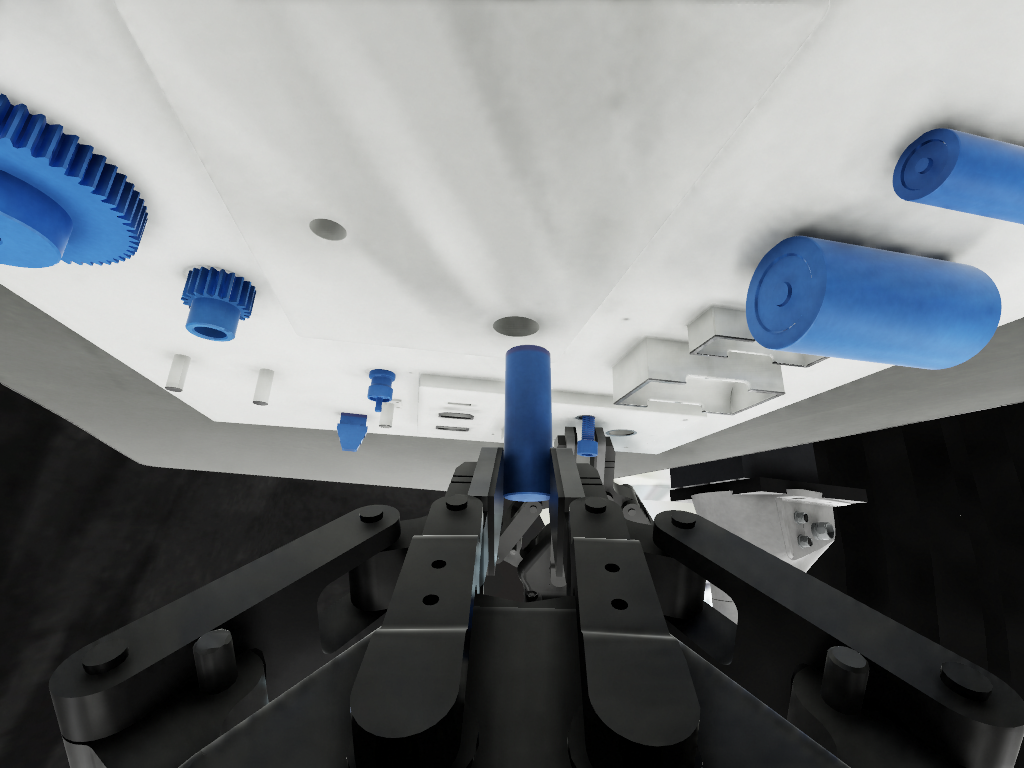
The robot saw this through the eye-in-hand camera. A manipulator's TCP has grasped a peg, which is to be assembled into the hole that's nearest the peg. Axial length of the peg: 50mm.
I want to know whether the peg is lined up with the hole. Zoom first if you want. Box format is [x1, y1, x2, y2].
[400, 260, 630, 490]
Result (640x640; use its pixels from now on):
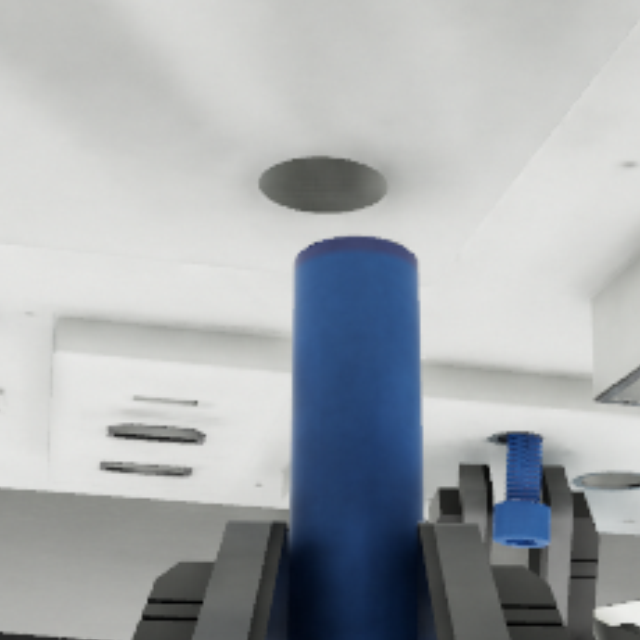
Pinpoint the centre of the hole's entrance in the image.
(323, 187)
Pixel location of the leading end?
(356, 261)
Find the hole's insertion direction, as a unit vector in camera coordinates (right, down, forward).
[0.03, -0.95, 0.32]
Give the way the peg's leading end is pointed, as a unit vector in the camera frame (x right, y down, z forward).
[0.01, -0.93, 0.37]
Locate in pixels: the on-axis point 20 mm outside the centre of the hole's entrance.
(318, 331)
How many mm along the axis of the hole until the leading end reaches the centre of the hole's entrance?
10.7 mm
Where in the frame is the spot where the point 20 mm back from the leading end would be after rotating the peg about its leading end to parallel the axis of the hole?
(352, 412)
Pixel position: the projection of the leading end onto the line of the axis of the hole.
(320, 262)
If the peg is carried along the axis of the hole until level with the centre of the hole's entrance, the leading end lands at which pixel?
(357, 185)
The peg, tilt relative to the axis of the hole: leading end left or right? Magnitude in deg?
left, 1.1°
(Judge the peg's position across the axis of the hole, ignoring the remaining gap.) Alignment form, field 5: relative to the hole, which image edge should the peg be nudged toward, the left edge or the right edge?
Left edge
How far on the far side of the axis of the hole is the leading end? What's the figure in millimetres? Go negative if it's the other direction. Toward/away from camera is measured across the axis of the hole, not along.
-0.8
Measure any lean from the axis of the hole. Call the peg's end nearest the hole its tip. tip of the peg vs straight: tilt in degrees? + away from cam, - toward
+2.8°
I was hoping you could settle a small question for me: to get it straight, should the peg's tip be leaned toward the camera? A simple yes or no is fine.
Yes
